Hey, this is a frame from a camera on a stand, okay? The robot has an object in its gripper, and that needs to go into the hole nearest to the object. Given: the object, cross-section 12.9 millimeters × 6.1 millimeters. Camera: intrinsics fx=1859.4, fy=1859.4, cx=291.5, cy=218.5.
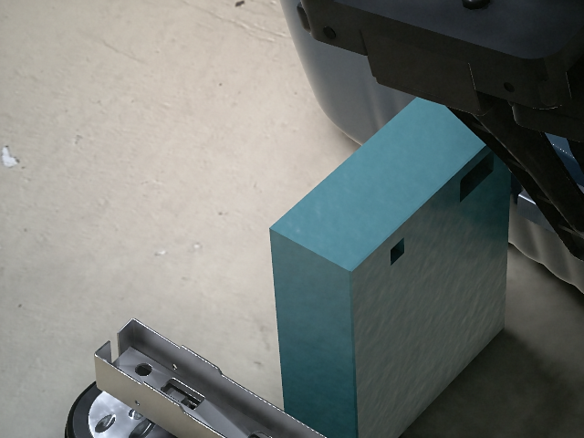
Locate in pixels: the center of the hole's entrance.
(477, 175)

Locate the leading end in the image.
(532, 190)

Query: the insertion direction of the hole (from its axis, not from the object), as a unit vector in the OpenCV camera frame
[-0.78, -0.41, 0.48]

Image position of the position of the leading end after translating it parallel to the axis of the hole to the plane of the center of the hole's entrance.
(495, 172)

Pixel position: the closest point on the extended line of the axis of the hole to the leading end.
(514, 193)

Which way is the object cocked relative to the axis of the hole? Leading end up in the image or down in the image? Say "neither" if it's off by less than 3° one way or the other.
neither

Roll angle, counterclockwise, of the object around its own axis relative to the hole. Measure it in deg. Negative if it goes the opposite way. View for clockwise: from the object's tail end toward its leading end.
-1

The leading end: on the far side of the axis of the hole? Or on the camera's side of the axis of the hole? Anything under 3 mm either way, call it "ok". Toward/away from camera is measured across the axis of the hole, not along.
Far side

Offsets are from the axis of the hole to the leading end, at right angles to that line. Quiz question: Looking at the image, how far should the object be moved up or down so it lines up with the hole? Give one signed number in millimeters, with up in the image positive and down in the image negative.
-2.6 mm

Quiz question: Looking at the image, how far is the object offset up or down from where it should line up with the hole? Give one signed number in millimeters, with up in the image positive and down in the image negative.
+2.6 mm

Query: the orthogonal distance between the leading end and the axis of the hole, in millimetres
9.6 mm
